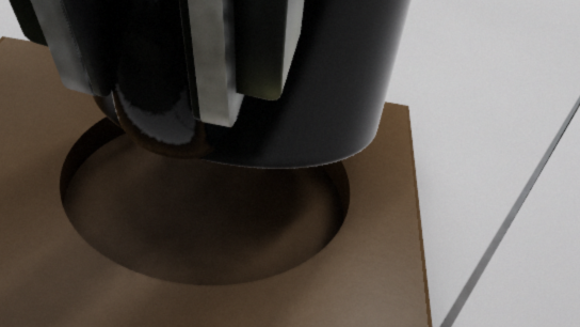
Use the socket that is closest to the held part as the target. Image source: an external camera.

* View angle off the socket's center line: 49.3°
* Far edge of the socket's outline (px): [220, 94]

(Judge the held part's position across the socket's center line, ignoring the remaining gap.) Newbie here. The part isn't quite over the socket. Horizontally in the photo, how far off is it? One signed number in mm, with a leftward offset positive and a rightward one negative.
-6.2 mm
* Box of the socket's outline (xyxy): [60, 94, 350, 285]
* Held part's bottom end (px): [239, 101]
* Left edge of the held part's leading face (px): [94, 80]
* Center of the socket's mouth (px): [211, 172]

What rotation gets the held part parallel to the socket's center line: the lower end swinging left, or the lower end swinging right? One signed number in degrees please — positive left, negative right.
-2.9

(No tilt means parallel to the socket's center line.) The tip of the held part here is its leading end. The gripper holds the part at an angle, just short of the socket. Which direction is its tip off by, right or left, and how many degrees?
Left, 2.9 degrees
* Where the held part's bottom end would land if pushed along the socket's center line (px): [233, 152]

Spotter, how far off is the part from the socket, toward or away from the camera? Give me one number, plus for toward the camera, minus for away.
-10.3 mm

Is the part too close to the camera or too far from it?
Too far
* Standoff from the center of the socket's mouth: 19.2 mm

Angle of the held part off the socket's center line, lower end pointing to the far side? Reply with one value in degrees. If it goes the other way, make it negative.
-11.5

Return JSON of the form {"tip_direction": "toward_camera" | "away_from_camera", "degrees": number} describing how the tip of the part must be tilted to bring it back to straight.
{"tip_direction": "away_from_camera", "degrees": 11.5}
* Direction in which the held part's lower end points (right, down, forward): [-0.19, 0.89, 0.41]
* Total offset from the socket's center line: 12.0 mm
